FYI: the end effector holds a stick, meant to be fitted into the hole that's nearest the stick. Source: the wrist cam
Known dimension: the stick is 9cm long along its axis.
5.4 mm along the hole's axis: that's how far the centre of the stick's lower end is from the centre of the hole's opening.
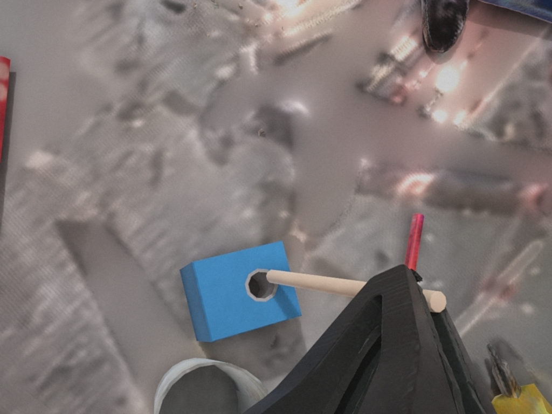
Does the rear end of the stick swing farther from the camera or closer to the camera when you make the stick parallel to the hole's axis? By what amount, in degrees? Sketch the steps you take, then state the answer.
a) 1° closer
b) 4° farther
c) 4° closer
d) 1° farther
Leading end at [271, 276]
50 mm back along its center line: [343, 287]
If it were straight, that would be at [326, 260]
The difference has a component of 10.6 px farther from the camera
At about 3.2 px/mm, that's 10.6 / 3.2 = 3.3 mm
Its rear end leans asin(3.3 / 50) = 4° that way, so its leading end points closer to the camera
Answer: c
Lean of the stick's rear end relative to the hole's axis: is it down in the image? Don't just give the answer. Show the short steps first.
Leading end at [271, 276]
50 mm back along its center line: [343, 287]
If it were straight, that would be at [326, 260]
The difference has a component of 31.1 px down in the image
At about 3.55 px/mm, that's 31.1 / 3.55 = 8.8 mm
Its rear end leans asin(8.8 / 50) = 10° that way, so its leading end points up in the image
Answer: Yes
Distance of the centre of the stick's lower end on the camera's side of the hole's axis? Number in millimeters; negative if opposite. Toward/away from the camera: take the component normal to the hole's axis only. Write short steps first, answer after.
Leading end at [271, 276], hole at [261, 285]
Gap along the axis ≈ 5.4 mm
Pushed straight in, it lands at [267, 277]
Its miss has a component of 7.5 px farther from the camera
Scale that way ≈ 2.56 px/mm
Offset = 7.5 / 2.56 = 2.9 mm
Answer: -2.9
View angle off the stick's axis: 25°
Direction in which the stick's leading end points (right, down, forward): [-0.42, 0.05, 0.91]
